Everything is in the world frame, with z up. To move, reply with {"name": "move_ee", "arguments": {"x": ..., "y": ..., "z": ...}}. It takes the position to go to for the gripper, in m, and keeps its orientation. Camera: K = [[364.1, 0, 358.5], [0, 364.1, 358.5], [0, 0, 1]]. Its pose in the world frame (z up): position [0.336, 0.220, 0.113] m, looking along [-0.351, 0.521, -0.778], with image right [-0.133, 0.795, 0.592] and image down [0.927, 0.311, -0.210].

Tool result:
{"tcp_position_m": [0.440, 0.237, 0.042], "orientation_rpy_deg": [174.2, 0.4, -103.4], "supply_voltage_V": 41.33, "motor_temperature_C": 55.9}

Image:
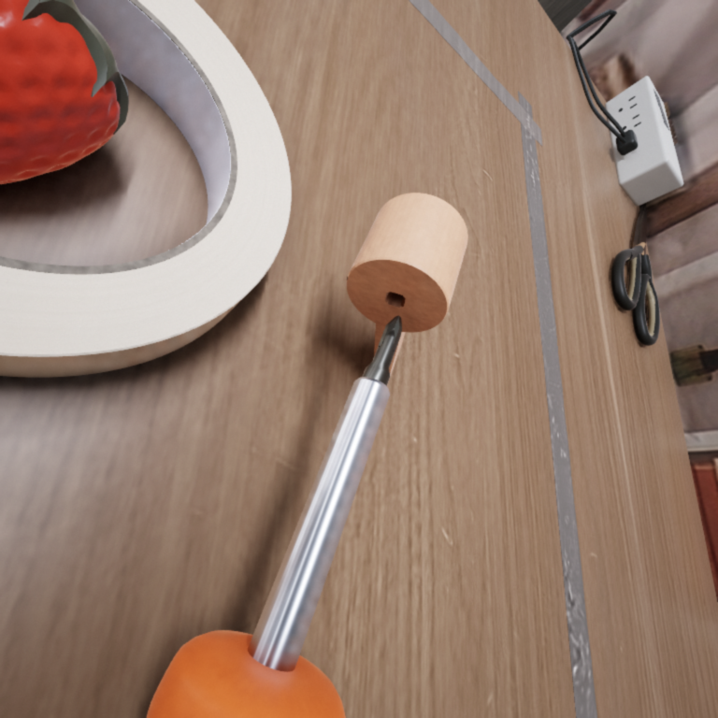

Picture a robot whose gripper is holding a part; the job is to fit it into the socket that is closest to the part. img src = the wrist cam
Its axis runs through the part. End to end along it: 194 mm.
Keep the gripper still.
{"name": "move_ee", "arguments": {"x": 0.440, "y": 0.237, "z": 0.042}}
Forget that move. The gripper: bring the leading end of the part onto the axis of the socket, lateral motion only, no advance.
{"name": "move_ee", "arguments": {"x": 0.440, "y": 0.237, "z": 0.038}}
